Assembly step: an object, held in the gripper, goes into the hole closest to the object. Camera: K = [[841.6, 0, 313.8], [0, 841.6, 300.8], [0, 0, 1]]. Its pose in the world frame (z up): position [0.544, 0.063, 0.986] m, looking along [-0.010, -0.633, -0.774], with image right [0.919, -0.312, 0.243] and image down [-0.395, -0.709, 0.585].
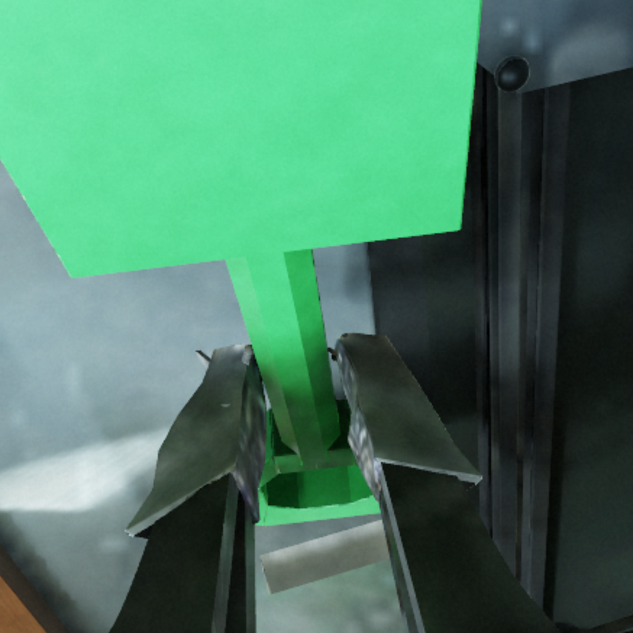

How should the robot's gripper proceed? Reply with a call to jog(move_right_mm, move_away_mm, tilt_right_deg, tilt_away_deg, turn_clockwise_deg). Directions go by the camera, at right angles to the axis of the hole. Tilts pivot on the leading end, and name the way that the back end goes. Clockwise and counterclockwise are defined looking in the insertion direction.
jog(0.3, 1.8, 1, 19, -11)
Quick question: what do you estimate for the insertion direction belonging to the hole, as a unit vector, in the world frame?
[-0.19, -0.98, 0.00]
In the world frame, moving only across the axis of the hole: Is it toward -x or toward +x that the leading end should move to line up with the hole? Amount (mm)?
0.5 mm +x
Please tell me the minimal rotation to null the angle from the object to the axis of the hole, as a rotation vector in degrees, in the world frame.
[-18, 4, -3]
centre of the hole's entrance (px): (338, 552)
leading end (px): (326, 497)
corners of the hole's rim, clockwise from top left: (259, 555), (404, 512), (419, 549), (268, 595)
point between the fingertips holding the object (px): (293, 341)
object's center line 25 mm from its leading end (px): (317, 459)
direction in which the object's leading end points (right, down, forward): [0.09, 0.53, 0.84]
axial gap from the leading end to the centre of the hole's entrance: 26.1 mm
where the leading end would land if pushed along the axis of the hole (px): (338, 558)
